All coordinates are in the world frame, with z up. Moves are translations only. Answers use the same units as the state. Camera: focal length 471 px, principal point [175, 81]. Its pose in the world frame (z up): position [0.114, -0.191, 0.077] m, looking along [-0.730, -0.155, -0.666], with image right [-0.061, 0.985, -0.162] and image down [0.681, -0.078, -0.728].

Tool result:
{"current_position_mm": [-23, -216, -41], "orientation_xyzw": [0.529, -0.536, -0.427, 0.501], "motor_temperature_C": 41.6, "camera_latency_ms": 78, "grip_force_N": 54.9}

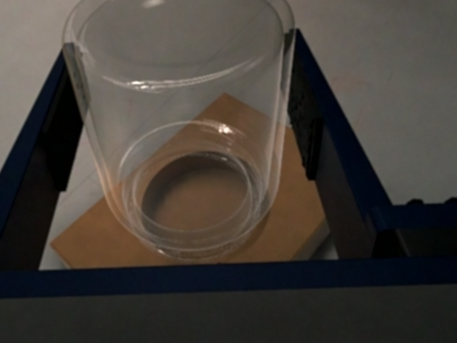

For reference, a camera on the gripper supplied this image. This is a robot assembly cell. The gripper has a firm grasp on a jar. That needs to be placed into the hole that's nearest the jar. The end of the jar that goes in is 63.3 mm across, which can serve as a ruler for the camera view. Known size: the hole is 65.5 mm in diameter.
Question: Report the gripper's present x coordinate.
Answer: -23 mm

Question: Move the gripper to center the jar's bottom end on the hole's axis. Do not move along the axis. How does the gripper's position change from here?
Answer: [-12, 3, 0]
